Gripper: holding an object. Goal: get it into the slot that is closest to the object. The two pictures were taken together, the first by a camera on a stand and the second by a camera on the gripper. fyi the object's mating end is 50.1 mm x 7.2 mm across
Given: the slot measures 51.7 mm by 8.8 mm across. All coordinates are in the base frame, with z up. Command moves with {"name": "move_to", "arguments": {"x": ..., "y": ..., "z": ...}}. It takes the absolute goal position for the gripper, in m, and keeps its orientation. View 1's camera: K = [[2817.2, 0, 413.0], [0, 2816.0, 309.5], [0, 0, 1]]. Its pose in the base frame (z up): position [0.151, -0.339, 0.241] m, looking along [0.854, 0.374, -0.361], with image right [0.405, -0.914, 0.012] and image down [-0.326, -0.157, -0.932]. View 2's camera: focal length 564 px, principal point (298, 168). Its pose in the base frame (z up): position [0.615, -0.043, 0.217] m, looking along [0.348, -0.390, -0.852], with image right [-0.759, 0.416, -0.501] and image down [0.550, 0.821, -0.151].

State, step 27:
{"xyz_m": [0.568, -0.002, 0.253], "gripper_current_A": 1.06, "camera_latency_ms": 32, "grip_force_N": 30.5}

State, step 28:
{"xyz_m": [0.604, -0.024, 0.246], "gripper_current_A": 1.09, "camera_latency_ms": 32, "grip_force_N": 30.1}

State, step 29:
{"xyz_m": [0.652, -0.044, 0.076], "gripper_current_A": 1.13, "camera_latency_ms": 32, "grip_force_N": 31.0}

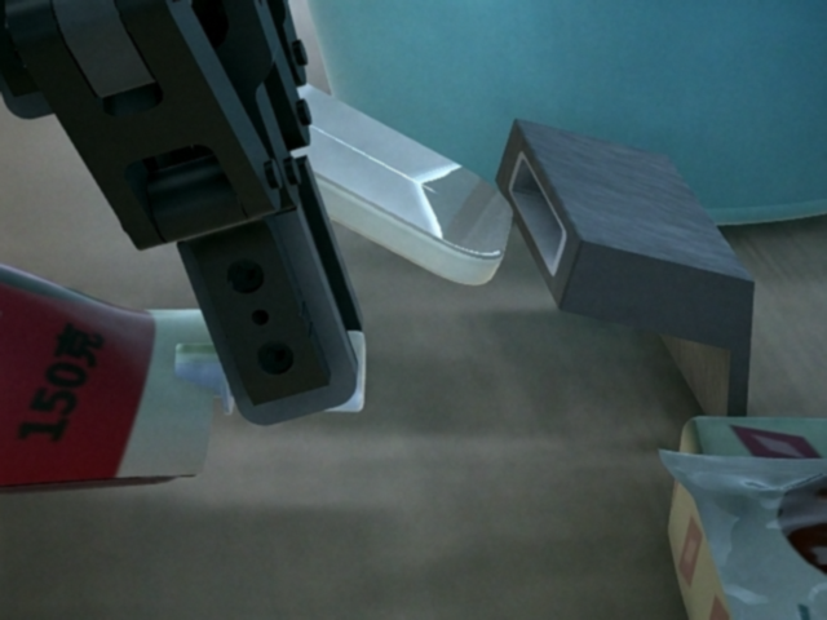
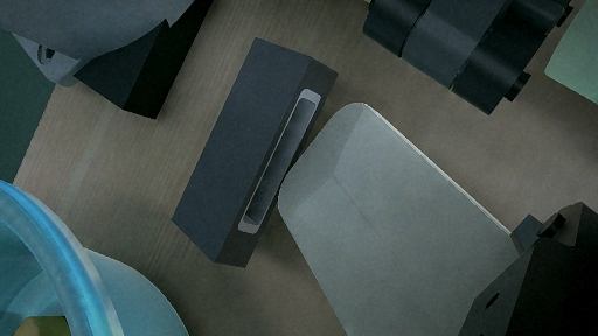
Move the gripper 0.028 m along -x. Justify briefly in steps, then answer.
Now at [0.652, -0.044, 0.076]
Move by [-0.028, 0.000, 0.000]
x: 0.652 - 0.028 = 0.624
y: -0.044 + 0.000 = -0.044
z: 0.076 + 0.000 = 0.076
=> {"name": "move_to", "arguments": {"x": 0.624, "y": -0.044, "z": 0.076}}
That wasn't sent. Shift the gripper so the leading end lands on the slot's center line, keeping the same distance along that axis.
{"name": "move_to", "arguments": {"x": 0.662, "y": -0.040, "z": 0.082}}
